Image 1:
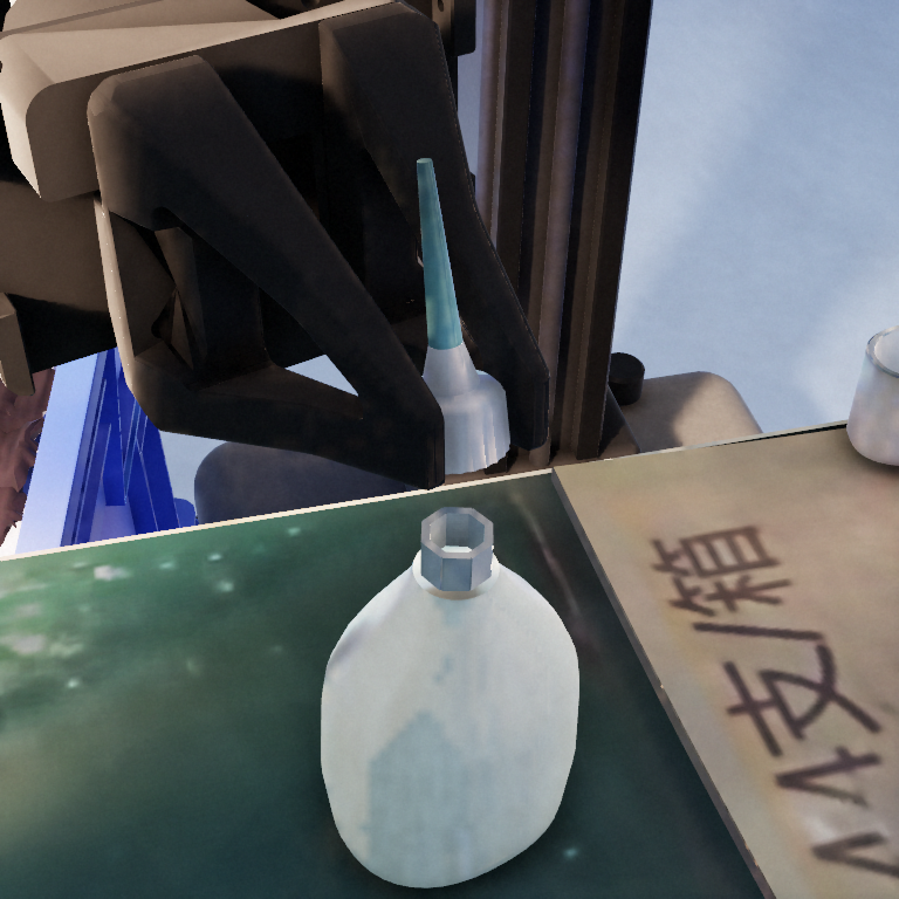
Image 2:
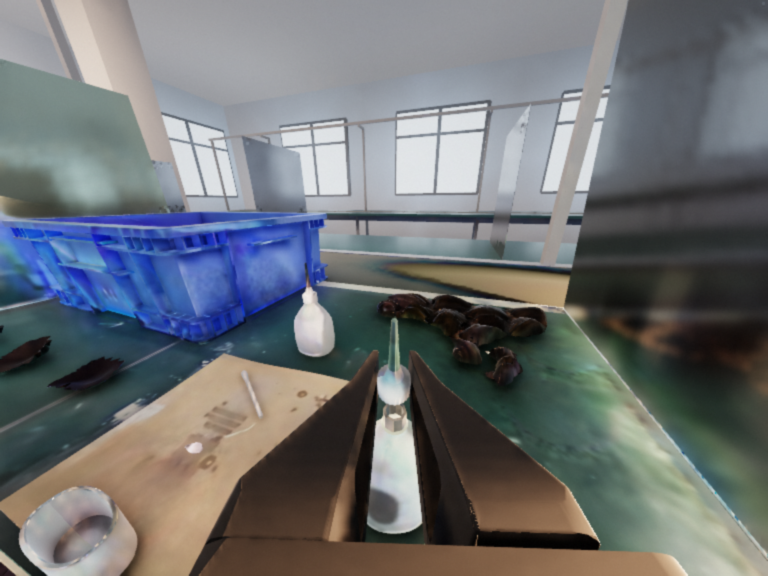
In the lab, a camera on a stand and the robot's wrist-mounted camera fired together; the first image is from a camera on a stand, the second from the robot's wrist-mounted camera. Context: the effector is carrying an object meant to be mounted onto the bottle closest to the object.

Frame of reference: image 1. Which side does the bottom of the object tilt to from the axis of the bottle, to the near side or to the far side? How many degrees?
Near side, 14°

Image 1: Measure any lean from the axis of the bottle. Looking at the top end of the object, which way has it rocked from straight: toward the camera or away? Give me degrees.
Away from the camera, 14°

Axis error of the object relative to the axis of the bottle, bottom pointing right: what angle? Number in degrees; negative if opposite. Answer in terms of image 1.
8

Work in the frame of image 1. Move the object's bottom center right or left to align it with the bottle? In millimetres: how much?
Right, 0.3 mm

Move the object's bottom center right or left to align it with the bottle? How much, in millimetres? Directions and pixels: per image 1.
Right, 0.3 mm

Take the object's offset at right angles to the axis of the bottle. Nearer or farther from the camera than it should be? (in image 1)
farther

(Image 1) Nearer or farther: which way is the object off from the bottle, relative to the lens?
Farther
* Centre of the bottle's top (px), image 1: (457, 532)
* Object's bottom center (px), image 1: (458, 450)
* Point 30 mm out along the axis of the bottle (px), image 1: (462, 389)
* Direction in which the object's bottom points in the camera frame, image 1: [0.10, 0.87, 0.47]
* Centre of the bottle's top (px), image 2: (394, 410)
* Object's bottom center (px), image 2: (393, 388)
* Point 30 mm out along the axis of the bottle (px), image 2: (395, 363)
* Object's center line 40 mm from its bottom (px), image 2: (394, 332)
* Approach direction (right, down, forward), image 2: [0.01, 0.93, 0.36]
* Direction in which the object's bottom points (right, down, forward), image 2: [0.02, 0.80, 0.60]
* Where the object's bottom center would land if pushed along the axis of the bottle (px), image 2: (393, 413)
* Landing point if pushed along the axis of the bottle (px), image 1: (455, 524)

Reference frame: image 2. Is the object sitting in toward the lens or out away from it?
in

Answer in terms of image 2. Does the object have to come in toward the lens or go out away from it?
out
